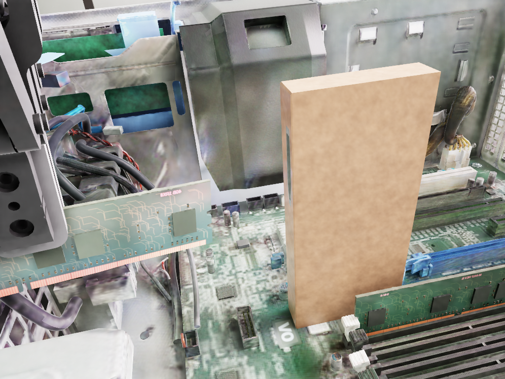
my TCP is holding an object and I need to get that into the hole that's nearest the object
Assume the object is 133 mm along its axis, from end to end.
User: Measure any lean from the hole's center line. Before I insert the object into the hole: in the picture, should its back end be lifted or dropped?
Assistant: Lifted
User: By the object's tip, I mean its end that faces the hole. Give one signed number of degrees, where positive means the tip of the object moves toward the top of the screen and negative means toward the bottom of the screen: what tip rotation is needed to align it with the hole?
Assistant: -2
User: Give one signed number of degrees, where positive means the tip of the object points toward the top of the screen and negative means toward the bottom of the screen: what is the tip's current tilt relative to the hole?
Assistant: 2
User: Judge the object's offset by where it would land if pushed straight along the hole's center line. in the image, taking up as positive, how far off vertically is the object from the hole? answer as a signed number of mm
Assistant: -12 mm
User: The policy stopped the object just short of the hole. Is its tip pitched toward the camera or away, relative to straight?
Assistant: Its tip is pitched away from the camera.
